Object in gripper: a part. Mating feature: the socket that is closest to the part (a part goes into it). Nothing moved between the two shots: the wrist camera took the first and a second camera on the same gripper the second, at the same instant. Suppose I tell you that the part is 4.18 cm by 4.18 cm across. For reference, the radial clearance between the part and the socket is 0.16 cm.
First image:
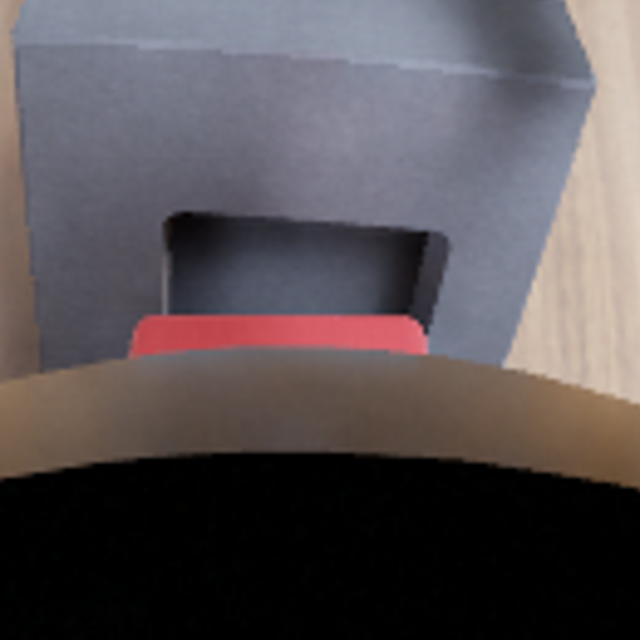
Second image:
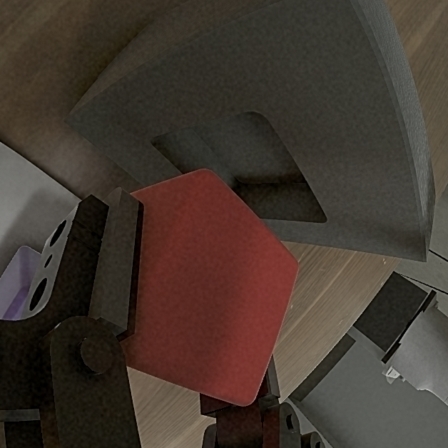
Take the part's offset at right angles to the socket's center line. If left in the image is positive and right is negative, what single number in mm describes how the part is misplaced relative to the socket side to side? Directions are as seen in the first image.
+2.9 mm
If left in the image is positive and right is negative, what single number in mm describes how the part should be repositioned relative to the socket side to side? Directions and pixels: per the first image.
-2.9 mm
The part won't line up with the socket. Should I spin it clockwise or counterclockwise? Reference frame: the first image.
Spin it 5° clockwise.
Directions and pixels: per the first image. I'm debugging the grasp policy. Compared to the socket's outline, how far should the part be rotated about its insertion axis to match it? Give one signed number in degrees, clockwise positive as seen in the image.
5°
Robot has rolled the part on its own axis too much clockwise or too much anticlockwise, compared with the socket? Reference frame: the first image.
anticlockwise
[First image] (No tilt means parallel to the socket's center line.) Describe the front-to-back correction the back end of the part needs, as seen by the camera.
Leaning away from the camera
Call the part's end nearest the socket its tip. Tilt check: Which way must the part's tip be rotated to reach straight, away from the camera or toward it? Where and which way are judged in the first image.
The tip must be rotated 6° toward the camera.
